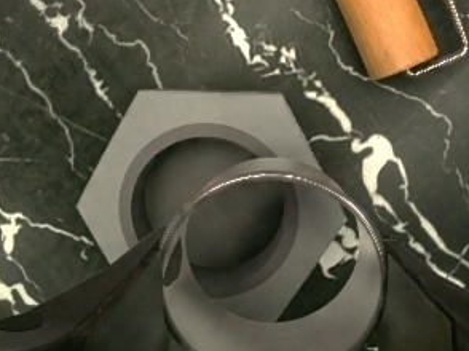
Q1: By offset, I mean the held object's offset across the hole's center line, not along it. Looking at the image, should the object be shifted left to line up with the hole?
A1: Yes
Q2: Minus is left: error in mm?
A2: 24.7 mm
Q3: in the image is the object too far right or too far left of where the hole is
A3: too far right
